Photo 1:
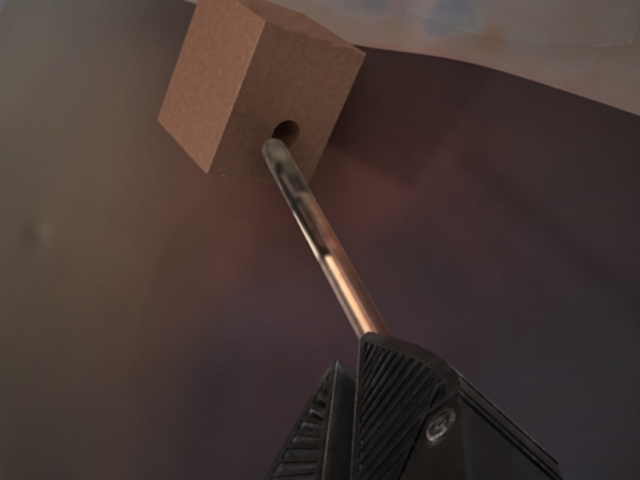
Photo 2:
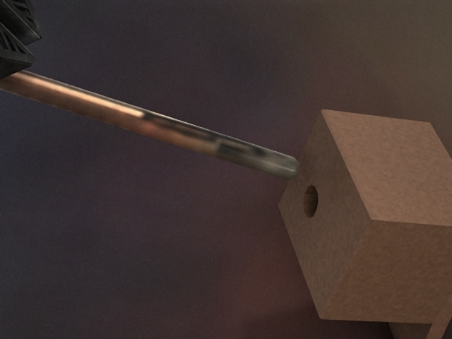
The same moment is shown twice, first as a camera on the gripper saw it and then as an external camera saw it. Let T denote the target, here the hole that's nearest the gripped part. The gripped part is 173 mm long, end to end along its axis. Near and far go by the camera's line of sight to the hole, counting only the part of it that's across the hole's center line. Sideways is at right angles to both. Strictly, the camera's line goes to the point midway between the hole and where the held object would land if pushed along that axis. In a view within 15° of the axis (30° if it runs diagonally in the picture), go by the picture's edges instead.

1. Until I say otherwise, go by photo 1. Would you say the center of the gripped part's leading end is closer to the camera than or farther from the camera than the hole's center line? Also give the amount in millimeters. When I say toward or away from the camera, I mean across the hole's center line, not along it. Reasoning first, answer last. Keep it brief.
Photo 1: leading end at (270, 144), hole at (285, 135)
Photo 2: leading end at (296, 170), hole at (310, 201)
Let g be the gap along the axis, d the offset away from photo 1's camera, and s the offset downward in photo 1
s ≈ 5.6 mm
In photo 1 it looks -1.6 mm out along the axis: 0.66 g + 0.75 d - 0.01 s = -1.6
In photo 2 it looks 5.4 mm out along the axis: 0.9 g + 0.39 d + 0.19 s = 5.4
Solving: g = 9.2 mm, d = -10.2 mm
Answer: 10.2 mm closer
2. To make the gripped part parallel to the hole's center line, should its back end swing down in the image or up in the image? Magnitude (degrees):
13 degrees up
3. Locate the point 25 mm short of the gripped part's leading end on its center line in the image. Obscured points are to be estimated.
(298, 195)
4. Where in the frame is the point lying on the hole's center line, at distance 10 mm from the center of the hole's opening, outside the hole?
(300, 148)
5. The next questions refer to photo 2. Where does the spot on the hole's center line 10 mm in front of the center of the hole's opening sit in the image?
(282, 199)
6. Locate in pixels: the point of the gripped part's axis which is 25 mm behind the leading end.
(223, 147)
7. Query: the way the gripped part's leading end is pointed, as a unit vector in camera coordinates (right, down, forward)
[0.93, 0.29, 0.25]
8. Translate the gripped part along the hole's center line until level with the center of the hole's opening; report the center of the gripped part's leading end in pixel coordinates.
(322, 173)
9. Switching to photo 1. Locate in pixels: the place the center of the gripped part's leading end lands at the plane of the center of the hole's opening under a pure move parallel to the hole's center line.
(257, 132)
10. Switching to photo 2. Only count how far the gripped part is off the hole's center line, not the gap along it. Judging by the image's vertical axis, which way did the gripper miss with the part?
Up
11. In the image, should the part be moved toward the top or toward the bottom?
Bottom
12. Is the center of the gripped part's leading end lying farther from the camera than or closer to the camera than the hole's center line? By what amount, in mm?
6.6 mm closer
